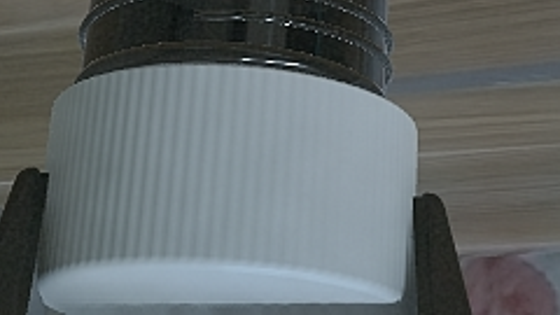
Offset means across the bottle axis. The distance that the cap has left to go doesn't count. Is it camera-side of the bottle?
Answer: Yes.
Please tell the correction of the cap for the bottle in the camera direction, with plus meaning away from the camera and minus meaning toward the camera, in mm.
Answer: +2 mm
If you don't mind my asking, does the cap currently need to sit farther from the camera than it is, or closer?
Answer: farther
